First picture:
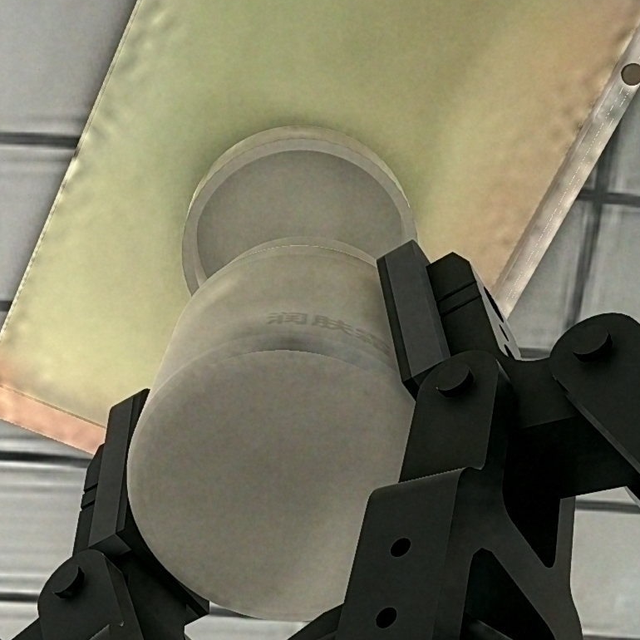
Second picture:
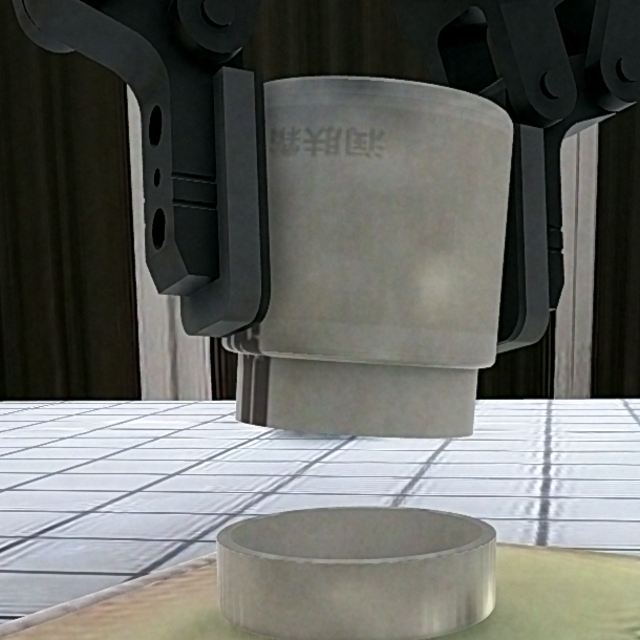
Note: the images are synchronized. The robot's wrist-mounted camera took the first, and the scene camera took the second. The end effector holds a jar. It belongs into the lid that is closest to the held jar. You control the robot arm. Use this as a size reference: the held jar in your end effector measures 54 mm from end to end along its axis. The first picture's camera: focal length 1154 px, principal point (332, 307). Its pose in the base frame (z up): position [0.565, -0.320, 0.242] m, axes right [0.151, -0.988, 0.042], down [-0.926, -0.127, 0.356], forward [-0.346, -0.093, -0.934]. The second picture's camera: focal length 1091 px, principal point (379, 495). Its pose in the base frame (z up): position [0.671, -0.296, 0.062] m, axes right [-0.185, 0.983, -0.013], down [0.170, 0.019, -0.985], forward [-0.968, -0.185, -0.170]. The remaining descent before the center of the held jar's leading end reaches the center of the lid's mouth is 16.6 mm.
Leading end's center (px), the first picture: (306, 341)
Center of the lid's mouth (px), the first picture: (300, 255)
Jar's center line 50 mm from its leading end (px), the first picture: (288, 481)
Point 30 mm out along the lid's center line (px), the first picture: (303, 309)
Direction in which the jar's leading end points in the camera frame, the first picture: [0.03, -0.39, 0.92]
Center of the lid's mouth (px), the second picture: (356, 530)
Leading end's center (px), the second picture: (354, 425)
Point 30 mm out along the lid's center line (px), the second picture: (353, 351)
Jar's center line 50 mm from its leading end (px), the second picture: (372, 131)
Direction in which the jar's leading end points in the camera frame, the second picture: [-0.06, 0.99, 0.14]
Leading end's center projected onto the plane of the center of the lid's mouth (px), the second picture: (356, 517)
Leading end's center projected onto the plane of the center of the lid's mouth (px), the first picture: (304, 309)

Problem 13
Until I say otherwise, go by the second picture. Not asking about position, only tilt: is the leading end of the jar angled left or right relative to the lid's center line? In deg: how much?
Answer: Left, 4°

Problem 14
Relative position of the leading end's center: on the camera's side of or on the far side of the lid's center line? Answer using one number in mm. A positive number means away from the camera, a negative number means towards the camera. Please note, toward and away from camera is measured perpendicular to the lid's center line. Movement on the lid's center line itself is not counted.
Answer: 12

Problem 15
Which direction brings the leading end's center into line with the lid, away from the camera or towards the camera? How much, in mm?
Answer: Towards, 12 mm

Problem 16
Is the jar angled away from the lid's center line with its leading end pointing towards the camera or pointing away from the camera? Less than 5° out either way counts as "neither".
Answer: neither

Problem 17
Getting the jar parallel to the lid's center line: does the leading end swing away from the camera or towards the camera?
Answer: Away
